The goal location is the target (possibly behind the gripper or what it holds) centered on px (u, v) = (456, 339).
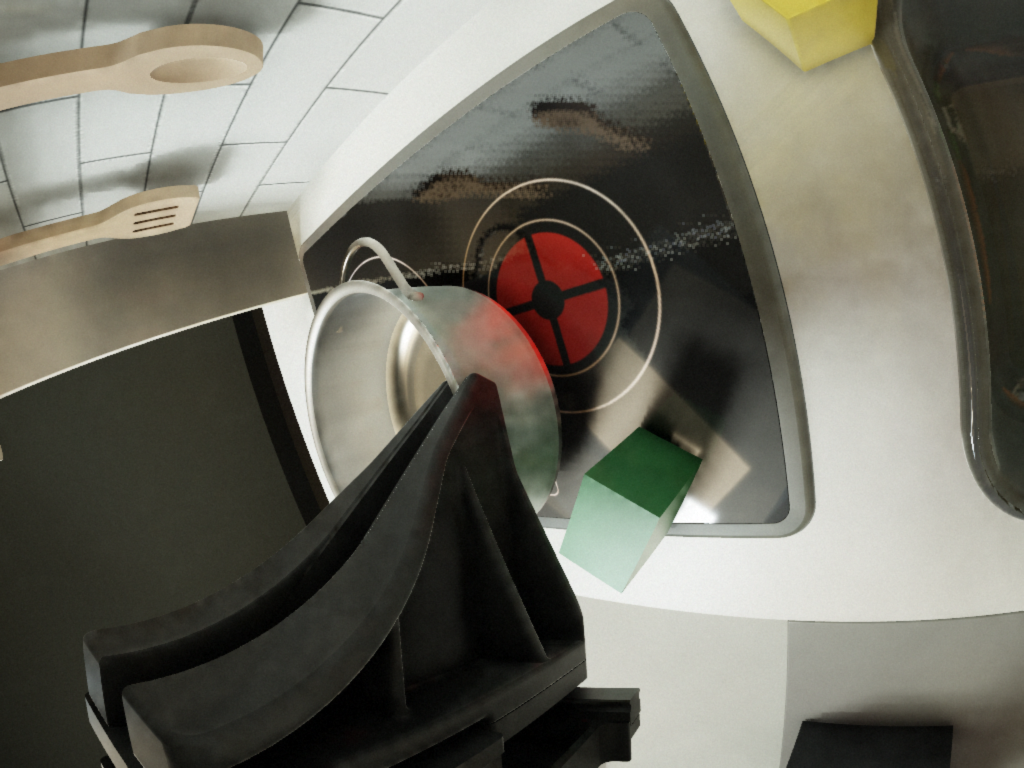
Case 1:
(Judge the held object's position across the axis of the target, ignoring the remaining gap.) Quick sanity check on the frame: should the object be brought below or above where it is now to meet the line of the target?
Above

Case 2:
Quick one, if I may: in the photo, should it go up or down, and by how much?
Up, 31.9 mm

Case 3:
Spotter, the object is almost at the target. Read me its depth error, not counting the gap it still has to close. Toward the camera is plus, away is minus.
+1.9 mm

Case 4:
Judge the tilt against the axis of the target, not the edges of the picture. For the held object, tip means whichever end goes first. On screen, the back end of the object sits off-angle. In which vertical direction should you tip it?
Down

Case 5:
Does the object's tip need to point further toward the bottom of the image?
No
